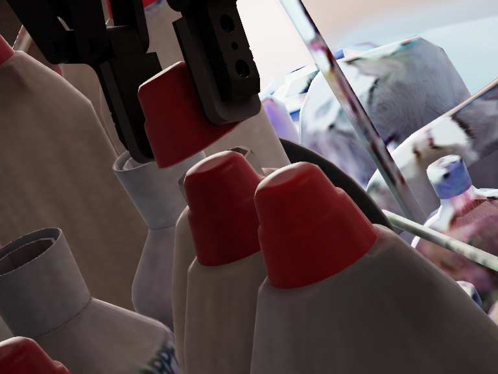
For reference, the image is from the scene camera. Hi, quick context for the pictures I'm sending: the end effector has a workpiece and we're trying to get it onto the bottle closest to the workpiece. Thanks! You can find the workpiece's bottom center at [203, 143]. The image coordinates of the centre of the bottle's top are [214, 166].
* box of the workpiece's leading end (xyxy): [160, 117, 246, 170]
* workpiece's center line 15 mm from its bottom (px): [180, 106]
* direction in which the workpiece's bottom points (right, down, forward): [0.52, 0.84, 0.15]
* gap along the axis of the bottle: 9.1 mm
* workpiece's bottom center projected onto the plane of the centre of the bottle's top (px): [214, 166]

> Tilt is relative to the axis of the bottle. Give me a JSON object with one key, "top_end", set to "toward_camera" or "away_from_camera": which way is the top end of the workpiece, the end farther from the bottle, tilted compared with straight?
{"top_end": "away_from_camera"}

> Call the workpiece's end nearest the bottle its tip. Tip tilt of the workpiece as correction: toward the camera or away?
As correction, the tip should be tilted 9° away from the camera.

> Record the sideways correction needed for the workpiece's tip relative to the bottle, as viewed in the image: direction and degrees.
Left, 5°

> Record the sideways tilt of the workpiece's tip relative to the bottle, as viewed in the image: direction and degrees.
Right, 5°
